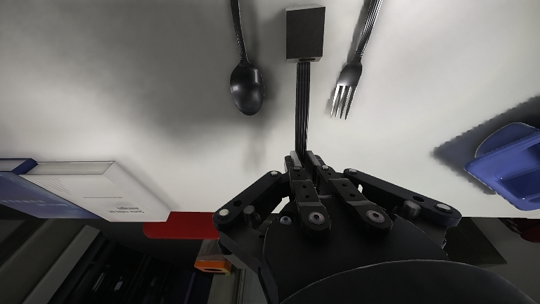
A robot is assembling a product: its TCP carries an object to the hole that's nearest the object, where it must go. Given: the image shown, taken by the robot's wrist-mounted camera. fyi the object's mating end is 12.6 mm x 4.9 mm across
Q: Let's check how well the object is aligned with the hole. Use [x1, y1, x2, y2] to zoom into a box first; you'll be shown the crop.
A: [250, 30, 350, 130]
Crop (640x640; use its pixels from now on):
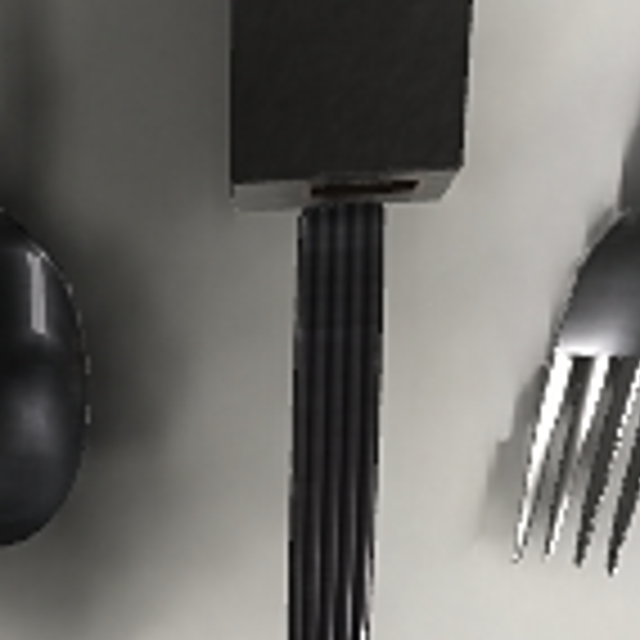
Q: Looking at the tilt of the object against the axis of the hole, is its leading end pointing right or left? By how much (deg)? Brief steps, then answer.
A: Leading end at (341, 206)
50 mm back along its center line: (329, 570)
If it were straight, that would be at (330, 570)
The difference has a component of 1.0 px left
At about 6.62 px/mm, that's 1.0 / 6.62 = 0.2 mm
Its tail end leans asin(0.2 / 50) = 0° that way
So: 0°
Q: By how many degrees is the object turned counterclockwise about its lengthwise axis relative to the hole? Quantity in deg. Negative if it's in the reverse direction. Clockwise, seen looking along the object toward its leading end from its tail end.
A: 3
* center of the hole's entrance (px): (363, 189)
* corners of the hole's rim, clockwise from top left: (310, 186), (421, 179), (414, 191), (308, 198)
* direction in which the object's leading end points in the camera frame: [-0.02, -0.96, -0.29]
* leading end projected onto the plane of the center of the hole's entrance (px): (342, 195)
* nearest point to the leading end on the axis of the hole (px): (362, 199)
